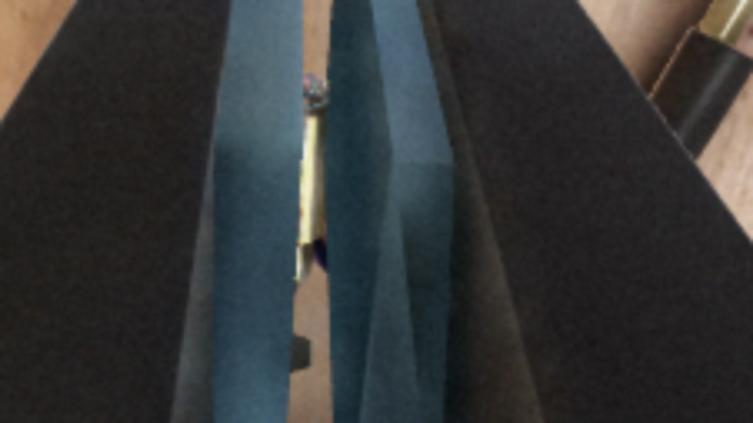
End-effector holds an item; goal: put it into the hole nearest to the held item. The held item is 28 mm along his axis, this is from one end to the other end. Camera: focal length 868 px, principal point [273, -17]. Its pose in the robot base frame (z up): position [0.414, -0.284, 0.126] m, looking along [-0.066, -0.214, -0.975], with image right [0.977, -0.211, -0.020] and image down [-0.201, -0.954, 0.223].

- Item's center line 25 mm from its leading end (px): [306, 116]

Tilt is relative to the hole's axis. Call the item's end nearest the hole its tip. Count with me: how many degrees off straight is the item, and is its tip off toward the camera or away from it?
26 degrees, away from the camera.
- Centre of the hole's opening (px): [276, 350]

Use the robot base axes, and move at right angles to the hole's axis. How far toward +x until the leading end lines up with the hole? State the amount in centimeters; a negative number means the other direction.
-0.17
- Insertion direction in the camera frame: [-0.04, 0.97, 0.22]
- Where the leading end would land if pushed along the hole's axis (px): [295, 314]

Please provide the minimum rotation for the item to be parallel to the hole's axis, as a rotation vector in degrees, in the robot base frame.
[-25, 7, -1]
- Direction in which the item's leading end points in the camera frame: [-0.01, 0.78, 0.63]
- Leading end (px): [296, 285]

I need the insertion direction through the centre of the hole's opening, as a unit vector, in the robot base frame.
[-0.25, -0.97, 0.00]

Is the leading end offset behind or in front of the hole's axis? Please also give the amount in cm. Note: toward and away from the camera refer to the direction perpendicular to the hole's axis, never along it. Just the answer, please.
Behind, 0.59 cm

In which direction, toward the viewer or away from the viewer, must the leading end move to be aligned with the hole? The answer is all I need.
Toward
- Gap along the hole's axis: 0.33 cm

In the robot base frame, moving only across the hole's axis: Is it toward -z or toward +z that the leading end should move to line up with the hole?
+z
